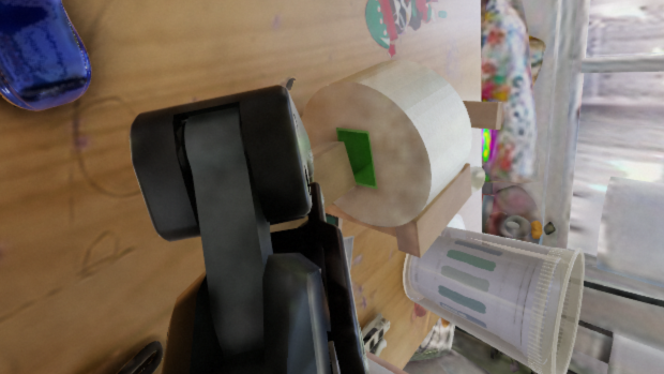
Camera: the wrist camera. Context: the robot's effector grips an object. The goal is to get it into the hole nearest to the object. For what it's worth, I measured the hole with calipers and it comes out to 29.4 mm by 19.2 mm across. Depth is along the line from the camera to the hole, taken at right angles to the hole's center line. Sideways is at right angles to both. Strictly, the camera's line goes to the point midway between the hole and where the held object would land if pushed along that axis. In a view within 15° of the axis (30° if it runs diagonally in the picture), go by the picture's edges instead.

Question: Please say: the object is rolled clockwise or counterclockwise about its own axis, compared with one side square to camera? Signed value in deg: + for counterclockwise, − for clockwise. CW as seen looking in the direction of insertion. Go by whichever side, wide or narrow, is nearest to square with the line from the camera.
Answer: -25
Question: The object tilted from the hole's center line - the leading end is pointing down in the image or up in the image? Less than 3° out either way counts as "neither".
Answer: neither
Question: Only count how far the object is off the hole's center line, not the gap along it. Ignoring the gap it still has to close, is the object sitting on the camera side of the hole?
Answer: No
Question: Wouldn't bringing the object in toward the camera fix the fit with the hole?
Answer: Yes
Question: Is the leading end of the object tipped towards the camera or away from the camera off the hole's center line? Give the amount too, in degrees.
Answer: 0°
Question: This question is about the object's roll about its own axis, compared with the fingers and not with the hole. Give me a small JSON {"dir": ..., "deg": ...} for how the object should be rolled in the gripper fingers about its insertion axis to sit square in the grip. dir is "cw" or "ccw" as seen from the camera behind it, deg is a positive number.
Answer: {"dir": "cw", "deg": 8}
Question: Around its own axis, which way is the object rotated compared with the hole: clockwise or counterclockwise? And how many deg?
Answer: 8° counterclockwise
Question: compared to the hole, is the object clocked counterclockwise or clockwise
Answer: counterclockwise
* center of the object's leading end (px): [340, 163]
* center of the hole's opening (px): [356, 158]
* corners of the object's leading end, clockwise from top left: [323, 141], [344, 141], [357, 185], [336, 183]
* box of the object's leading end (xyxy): [323, 141, 357, 185]
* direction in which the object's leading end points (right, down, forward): [0.68, -0.35, 0.64]
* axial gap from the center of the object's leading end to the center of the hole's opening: 3.9 mm
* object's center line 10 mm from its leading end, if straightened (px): [328, 171]
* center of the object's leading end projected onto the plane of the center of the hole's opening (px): [344, 160]
